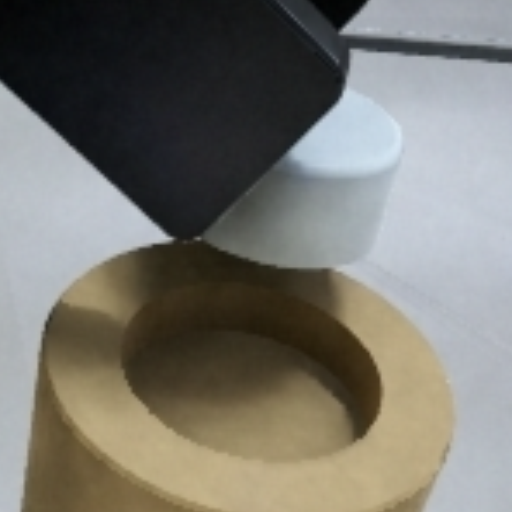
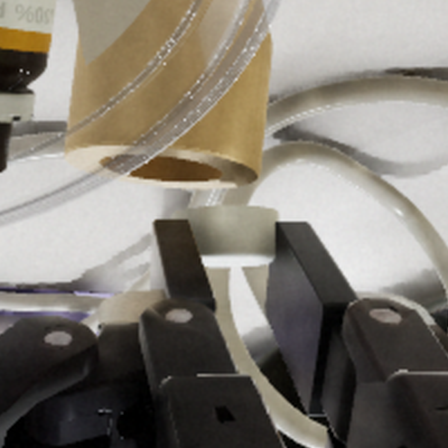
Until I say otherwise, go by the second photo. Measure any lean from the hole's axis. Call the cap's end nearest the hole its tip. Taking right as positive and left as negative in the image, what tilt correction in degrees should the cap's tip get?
7°

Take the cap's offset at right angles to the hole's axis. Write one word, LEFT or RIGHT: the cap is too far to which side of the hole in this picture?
RIGHT

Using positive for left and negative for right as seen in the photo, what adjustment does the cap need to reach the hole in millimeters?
+14.2 mm
